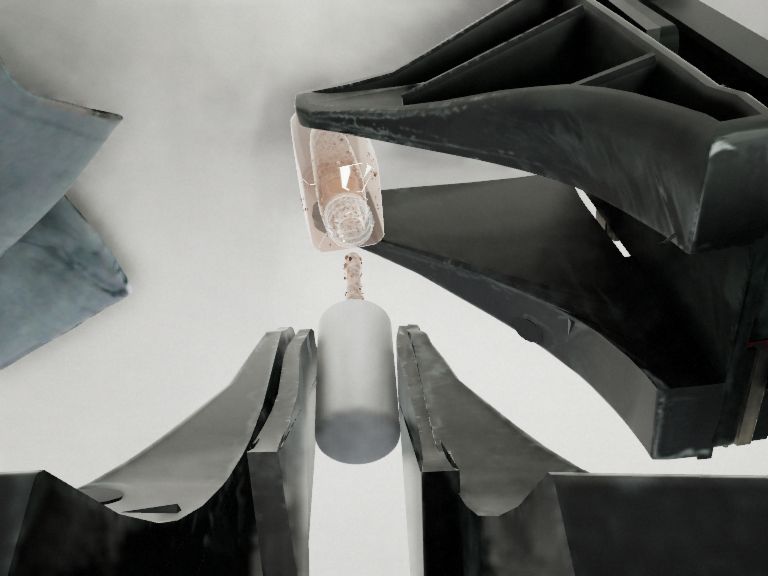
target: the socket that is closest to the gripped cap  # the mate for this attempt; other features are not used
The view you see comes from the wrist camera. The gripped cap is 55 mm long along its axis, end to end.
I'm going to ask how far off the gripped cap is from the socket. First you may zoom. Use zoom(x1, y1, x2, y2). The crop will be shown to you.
zoom(240, 190, 430, 380)
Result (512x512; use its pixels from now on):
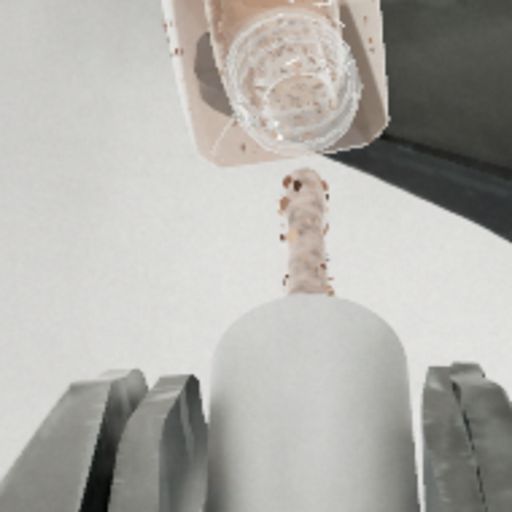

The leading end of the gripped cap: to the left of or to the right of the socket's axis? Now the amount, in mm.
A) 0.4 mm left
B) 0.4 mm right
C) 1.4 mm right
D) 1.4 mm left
D

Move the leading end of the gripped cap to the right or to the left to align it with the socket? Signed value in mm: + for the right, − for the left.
1.4

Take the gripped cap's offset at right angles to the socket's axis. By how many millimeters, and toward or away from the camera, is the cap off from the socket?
0.8 mm toward the camera.

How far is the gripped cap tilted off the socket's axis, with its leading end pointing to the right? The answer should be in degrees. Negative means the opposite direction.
7

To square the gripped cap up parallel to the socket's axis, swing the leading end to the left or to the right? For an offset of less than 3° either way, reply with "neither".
left

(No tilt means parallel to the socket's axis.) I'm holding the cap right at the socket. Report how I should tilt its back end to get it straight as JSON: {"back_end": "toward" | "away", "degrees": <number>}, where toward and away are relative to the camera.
{"back_end": "toward", "degrees": 2}

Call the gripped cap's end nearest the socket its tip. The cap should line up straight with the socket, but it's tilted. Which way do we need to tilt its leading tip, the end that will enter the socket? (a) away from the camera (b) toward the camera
a

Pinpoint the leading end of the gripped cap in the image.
(303,183)

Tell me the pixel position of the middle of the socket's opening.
(299,106)

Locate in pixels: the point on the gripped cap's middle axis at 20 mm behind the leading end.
(307,332)

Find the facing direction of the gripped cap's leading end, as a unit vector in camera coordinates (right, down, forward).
[-0.05, -0.60, 0.80]

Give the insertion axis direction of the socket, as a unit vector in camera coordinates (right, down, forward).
[-0.17, -0.55, 0.82]

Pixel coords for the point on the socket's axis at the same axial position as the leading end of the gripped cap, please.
(321,186)

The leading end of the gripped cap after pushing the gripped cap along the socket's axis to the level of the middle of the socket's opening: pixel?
(282,103)
